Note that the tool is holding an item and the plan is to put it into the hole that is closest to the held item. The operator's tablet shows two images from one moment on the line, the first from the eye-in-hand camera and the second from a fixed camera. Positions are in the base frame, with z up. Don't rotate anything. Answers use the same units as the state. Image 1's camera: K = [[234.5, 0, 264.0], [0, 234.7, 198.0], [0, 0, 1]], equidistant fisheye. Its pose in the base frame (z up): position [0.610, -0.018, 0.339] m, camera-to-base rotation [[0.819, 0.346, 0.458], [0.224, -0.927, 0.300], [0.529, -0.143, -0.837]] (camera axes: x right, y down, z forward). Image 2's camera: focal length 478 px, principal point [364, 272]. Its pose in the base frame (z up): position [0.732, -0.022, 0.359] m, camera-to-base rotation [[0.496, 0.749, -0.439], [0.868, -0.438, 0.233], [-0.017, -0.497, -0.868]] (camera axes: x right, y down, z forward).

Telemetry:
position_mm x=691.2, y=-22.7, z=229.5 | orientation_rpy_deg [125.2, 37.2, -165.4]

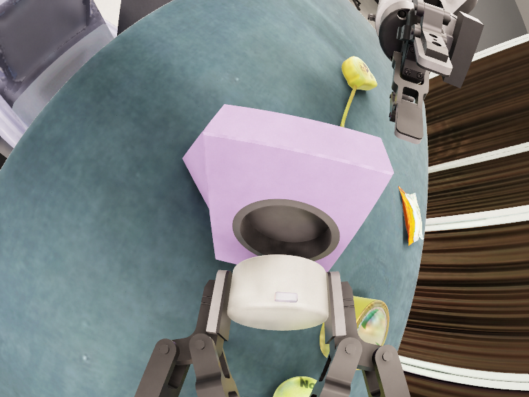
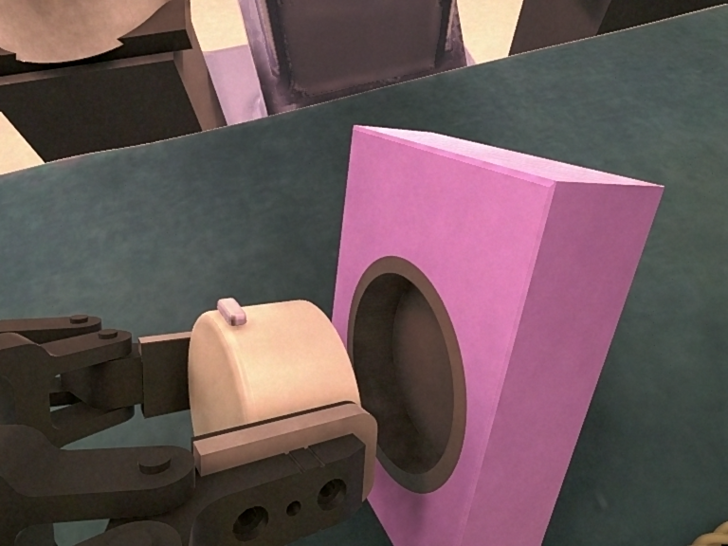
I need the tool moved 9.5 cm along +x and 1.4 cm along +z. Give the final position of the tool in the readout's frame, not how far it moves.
x=786.2, y=-22.7, z=243.5

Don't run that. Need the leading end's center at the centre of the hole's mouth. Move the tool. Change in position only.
x=3.0, y=25.4, z=-7.2
